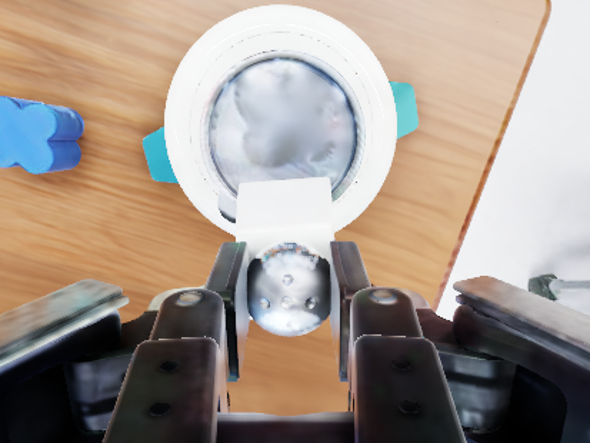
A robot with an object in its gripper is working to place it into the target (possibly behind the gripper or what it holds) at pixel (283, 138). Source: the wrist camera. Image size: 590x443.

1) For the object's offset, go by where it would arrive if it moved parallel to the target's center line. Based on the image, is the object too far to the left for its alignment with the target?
No

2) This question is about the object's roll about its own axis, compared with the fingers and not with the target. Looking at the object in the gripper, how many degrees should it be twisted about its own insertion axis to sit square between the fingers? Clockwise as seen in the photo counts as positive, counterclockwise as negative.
3.8°

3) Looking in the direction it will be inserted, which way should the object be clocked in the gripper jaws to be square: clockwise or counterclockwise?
Clockwise

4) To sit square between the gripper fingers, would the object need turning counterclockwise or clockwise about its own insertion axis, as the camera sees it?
Clockwise

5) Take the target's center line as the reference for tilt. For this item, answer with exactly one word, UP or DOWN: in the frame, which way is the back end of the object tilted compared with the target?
DOWN

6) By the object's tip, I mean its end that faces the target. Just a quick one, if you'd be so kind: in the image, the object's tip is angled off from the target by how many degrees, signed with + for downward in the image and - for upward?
-6.7°

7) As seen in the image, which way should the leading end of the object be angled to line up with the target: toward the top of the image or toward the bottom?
bottom

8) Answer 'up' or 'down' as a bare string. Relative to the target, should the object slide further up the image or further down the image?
up
